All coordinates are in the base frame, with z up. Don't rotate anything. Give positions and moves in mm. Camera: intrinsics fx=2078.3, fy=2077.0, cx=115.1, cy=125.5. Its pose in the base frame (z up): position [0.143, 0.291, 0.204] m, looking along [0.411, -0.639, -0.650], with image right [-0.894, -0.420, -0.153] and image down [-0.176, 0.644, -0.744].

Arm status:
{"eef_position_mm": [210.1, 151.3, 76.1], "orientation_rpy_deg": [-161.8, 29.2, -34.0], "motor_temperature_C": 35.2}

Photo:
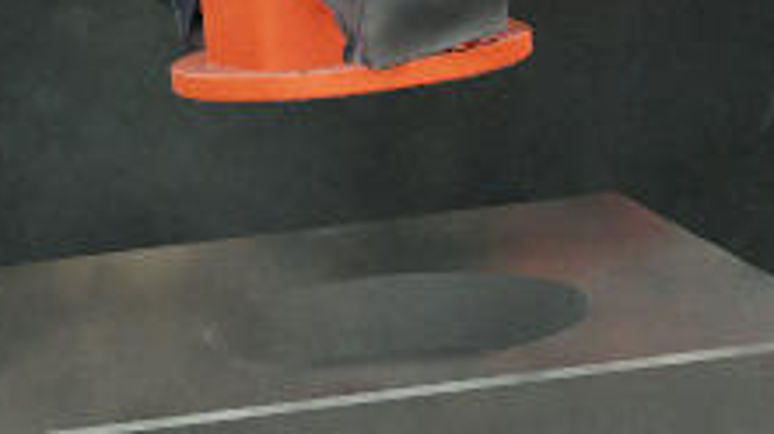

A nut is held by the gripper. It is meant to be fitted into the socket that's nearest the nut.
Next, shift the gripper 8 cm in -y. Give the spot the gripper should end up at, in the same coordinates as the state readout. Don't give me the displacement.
[210.1, 71.3, 76.1]
